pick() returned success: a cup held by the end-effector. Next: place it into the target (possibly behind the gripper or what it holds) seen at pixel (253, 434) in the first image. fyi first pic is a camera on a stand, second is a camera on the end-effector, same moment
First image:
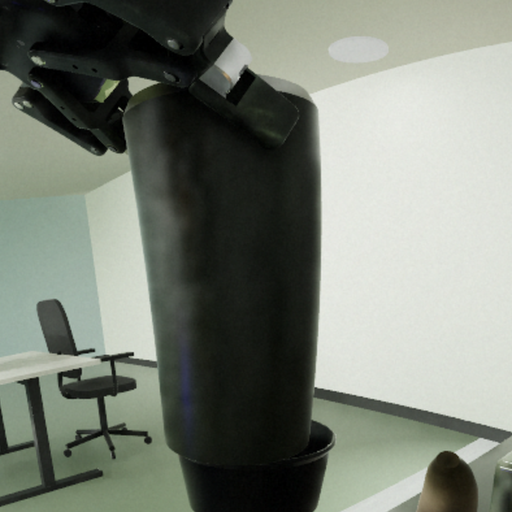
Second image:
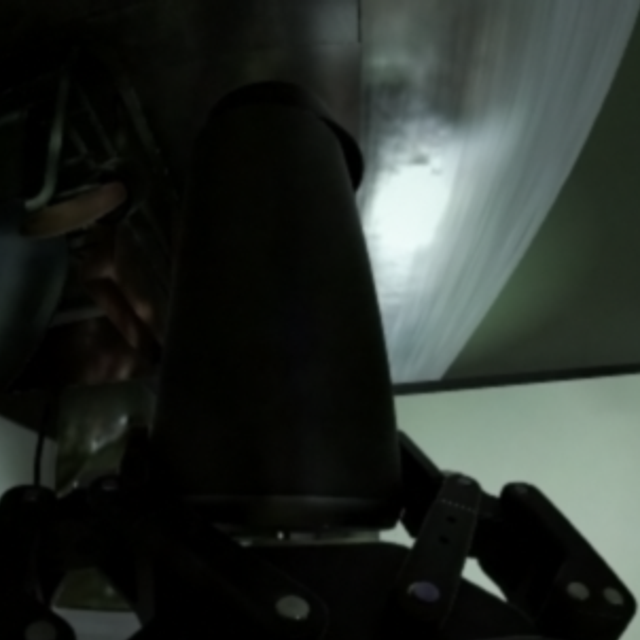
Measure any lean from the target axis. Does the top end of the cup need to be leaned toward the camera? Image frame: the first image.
No
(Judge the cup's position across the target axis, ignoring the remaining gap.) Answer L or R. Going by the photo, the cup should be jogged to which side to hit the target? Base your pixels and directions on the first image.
R
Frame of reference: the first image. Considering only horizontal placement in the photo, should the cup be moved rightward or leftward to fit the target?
It should be moved rightward.
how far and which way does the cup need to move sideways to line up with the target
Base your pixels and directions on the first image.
8.4 mm right
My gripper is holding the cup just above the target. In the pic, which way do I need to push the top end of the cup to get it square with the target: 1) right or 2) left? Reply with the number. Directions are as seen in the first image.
2
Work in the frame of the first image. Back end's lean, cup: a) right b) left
a
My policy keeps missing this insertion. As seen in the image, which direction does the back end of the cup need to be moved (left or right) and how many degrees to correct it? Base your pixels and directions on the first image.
Left, 2 degrees
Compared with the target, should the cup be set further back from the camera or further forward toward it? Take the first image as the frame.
Further back
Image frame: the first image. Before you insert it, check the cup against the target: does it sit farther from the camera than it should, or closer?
Closer
